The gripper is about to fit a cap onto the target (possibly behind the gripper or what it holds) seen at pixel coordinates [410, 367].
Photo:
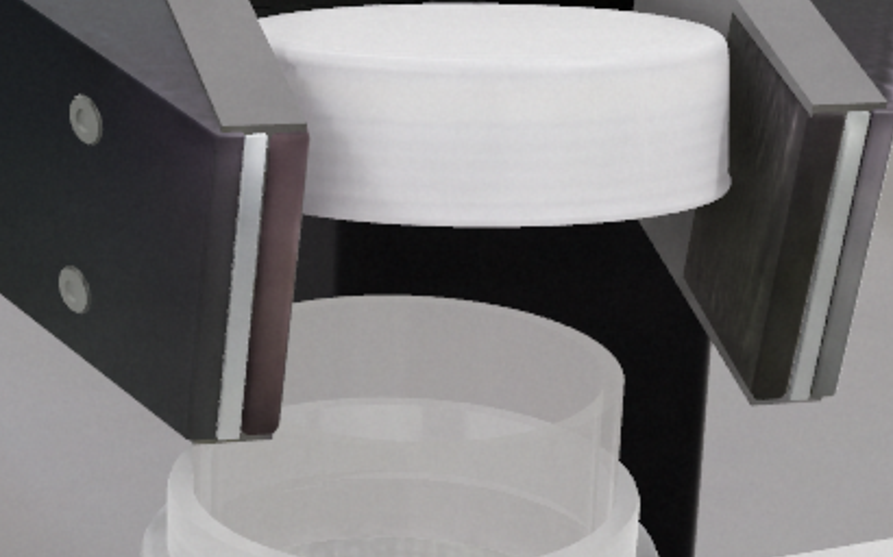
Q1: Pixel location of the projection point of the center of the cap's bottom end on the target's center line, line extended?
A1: [419, 158]
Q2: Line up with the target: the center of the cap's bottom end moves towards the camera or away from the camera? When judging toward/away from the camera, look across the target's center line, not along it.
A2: Away
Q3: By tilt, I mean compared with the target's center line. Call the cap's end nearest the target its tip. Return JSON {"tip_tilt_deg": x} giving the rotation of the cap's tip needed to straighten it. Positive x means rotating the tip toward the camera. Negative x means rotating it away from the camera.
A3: {"tip_tilt_deg": -8}
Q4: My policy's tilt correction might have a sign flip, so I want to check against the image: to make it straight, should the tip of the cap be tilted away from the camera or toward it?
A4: The tip should be tilted away from the camera.
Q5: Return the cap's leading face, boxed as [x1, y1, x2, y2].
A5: [223, 143, 729, 227]
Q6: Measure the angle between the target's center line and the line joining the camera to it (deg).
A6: 69°
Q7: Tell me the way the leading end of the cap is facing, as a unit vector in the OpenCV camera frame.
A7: [-0.01, 0.98, 0.20]
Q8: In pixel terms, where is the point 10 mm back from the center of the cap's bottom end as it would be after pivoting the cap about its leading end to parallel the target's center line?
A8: [483, 58]
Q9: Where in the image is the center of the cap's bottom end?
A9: [477, 182]
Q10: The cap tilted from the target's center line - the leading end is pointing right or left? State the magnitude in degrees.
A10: Right, 2°
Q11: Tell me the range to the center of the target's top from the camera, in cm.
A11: 25.8 cm
